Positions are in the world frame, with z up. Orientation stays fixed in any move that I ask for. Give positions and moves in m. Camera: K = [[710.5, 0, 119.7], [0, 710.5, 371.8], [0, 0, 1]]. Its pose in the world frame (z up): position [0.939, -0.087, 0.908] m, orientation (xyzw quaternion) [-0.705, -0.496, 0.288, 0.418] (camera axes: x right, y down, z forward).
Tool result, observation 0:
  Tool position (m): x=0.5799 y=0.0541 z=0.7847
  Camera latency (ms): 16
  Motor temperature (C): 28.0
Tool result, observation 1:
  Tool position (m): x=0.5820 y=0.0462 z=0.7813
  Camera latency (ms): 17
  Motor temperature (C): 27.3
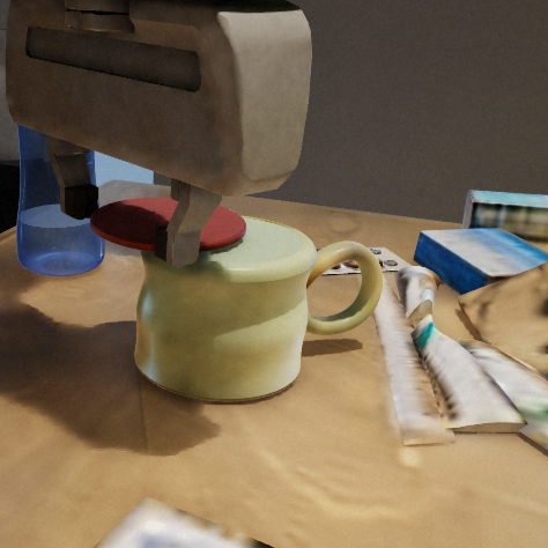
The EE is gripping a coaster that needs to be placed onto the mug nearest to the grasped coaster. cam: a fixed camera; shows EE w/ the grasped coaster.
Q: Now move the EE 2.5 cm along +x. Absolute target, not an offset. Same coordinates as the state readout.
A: x=0.6070 y=0.0462 z=0.7813
